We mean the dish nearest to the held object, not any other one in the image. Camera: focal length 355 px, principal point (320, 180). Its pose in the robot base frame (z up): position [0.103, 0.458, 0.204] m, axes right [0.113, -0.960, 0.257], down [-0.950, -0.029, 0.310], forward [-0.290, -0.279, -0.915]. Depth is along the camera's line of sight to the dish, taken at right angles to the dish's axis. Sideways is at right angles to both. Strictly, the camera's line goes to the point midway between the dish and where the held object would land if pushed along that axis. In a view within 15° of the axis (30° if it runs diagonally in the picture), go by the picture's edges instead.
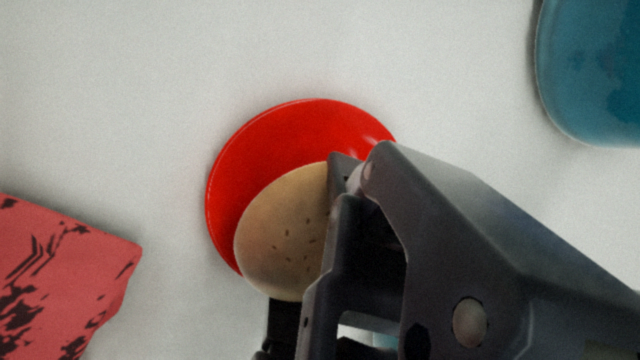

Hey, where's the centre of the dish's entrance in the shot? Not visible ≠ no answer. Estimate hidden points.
(311, 206)

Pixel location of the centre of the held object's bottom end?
(311, 224)

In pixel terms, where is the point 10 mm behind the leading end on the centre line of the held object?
(320, 240)

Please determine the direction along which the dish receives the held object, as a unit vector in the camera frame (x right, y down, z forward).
[-0.26, -0.31, 0.92]

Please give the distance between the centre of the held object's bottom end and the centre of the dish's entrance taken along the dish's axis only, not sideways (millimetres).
16

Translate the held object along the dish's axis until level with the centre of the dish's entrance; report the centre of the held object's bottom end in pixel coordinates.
(303, 209)

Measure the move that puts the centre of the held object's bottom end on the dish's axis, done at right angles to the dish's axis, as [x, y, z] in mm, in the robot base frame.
[1.8, -3.6, 0.0]

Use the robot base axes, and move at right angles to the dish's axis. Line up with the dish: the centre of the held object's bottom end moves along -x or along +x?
+x

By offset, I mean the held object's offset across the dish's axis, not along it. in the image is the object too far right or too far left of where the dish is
too far left

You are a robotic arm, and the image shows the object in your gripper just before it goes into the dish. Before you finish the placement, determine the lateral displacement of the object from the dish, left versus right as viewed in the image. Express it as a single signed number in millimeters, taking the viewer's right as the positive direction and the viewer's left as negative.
-4 mm

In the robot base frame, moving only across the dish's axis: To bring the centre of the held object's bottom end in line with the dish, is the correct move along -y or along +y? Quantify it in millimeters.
4 mm -y

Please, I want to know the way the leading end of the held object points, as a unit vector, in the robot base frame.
[0.29, 0.17, -0.94]

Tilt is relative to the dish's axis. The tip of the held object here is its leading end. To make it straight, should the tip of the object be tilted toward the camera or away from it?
The tip should be tilted 20° away from the camera.

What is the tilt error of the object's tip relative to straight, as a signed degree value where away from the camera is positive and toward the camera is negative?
-20°
